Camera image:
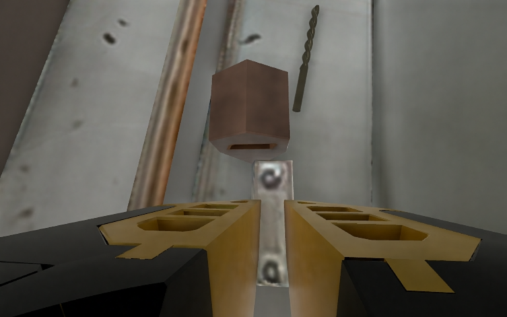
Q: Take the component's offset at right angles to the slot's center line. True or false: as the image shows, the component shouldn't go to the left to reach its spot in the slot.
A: False

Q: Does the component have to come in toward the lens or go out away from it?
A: in

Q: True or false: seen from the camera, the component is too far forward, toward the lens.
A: False

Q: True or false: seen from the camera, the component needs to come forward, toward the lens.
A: True
